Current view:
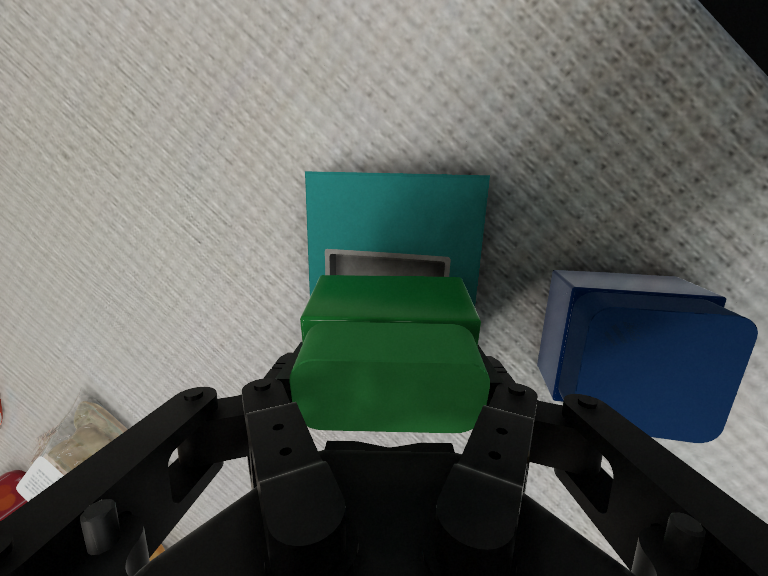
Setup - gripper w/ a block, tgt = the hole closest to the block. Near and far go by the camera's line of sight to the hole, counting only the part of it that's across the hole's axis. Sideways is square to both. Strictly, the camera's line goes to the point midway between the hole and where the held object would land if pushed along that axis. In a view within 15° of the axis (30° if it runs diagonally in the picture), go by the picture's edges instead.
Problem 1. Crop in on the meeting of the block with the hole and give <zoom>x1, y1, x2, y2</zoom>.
<zoom>260, 220, 600, 560</zoom>
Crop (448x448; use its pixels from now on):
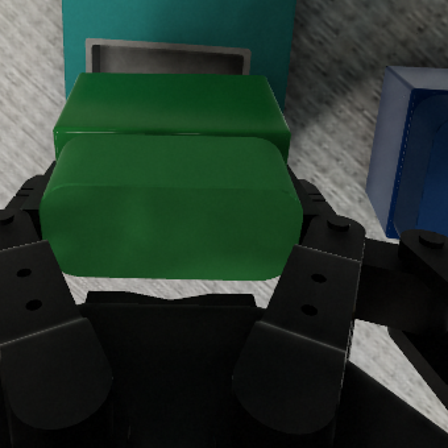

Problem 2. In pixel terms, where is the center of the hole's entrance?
(163, 121)

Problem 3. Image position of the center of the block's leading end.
(170, 153)

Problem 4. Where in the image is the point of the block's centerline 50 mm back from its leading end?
(169, 258)

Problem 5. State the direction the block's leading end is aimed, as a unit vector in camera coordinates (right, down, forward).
[0.02, -0.42, 0.91]

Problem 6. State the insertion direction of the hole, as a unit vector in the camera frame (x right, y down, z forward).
[0.20, -0.28, 0.94]

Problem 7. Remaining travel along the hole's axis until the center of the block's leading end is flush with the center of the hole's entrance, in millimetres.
31.5 mm

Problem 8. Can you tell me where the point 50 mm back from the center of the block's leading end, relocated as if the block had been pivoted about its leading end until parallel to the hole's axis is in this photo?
(134, 233)

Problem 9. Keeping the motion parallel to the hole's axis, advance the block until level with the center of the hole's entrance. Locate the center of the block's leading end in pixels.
(184, 123)

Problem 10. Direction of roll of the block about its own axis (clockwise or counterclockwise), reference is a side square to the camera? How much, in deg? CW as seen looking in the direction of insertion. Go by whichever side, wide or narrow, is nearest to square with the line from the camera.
0°

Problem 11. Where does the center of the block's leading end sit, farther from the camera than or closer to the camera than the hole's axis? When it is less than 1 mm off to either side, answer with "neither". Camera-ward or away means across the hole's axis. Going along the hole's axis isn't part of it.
closer

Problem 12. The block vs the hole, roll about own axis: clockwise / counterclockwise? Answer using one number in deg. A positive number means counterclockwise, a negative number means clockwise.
0

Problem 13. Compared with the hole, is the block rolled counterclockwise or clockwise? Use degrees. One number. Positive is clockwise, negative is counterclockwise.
0

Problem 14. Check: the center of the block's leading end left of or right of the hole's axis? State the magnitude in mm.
right, 8.4 mm

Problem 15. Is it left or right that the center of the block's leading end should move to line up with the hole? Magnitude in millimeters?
left, 8.4 mm

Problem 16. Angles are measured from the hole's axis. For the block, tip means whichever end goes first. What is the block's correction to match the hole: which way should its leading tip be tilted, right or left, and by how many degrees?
Right, 13 degrees

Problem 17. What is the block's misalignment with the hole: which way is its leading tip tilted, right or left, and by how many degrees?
Left, 13 degrees

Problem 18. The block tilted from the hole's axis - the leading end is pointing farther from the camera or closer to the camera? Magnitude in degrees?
closer, 3°

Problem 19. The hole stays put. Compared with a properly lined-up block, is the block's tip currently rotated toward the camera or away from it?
The tip is rotated 3° toward the camera.
